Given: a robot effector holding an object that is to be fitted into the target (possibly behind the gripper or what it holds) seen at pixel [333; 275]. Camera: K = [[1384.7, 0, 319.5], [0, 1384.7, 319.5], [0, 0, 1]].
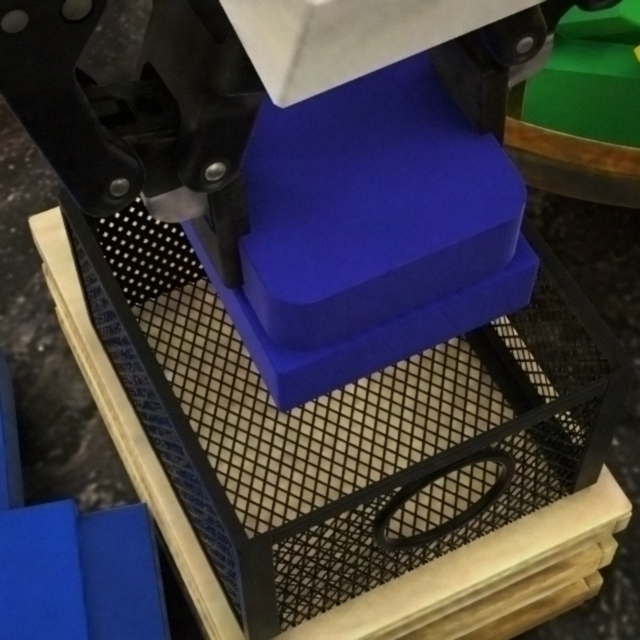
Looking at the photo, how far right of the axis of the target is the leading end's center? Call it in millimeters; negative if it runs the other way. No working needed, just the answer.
+2.7
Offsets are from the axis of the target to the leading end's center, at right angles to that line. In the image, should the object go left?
Yes
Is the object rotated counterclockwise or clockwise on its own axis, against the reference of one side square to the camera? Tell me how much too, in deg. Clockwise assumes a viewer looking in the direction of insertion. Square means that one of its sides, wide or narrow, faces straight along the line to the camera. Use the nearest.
counterclockwise, 28°
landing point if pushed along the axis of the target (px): [345, 263]
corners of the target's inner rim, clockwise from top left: [68, 190], [401, 64], [623, 369], [248, 541]
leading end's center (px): [345, 251]
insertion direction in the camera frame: [0.01, 0.55, 0.84]
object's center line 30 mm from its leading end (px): [347, 176]
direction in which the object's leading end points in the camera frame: [0.00, 0.50, 0.87]
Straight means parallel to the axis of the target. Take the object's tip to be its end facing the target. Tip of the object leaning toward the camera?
No
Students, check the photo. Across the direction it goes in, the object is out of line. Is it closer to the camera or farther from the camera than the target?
Farther
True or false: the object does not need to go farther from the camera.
True
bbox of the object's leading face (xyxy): [167, 107, 531, 414]
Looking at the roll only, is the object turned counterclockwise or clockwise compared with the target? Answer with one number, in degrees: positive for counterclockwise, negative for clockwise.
-1
